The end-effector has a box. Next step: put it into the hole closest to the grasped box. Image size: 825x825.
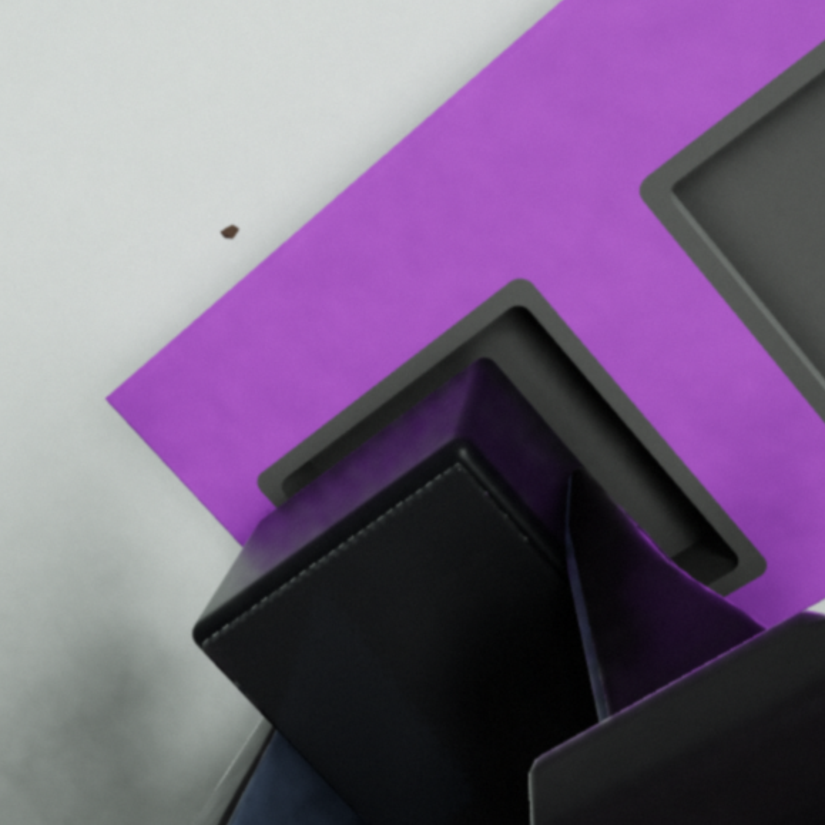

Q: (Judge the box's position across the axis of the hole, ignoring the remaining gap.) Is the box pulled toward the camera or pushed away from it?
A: pushed

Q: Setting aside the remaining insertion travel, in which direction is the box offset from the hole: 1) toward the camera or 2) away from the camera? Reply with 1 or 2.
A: 2

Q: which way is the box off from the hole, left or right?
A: left

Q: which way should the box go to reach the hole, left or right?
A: right

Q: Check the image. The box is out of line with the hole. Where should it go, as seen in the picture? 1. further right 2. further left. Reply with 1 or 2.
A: 1
